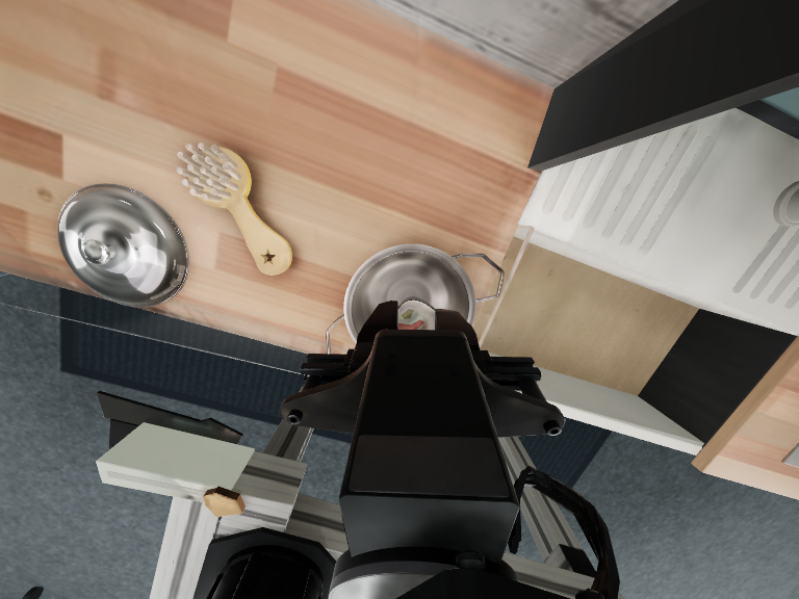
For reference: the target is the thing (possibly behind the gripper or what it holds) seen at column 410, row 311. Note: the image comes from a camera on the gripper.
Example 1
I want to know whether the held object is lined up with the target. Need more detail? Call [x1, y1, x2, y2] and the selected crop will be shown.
[290, 190, 540, 440]
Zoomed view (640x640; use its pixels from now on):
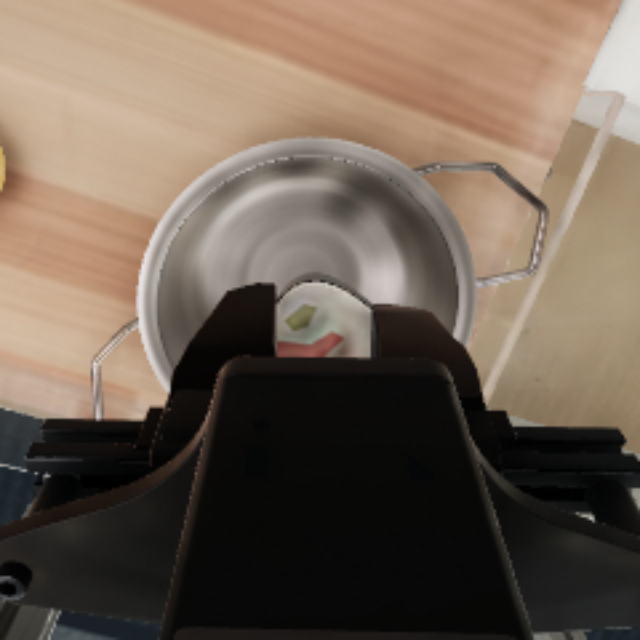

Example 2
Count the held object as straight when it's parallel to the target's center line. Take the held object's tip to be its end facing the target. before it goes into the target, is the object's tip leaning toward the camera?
no

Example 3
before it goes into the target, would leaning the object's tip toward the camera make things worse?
no

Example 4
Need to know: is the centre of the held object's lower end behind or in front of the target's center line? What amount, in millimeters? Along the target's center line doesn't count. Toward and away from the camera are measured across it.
0 mm

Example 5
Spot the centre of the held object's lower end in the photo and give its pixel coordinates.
(317, 343)

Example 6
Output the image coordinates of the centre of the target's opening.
(308, 311)

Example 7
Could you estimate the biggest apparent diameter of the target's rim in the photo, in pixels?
304

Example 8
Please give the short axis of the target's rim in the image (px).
286

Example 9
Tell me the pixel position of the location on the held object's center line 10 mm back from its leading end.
(318, 351)

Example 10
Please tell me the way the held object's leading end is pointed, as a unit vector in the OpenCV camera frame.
[0.05, -0.10, 0.99]

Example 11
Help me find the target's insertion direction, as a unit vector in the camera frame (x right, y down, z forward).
[-0.03, -0.29, 0.96]

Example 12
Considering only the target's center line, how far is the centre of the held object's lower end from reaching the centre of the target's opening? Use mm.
23 mm

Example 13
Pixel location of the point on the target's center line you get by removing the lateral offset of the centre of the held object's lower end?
(315, 342)

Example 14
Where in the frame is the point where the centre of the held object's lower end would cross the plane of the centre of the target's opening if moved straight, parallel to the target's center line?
(310, 312)
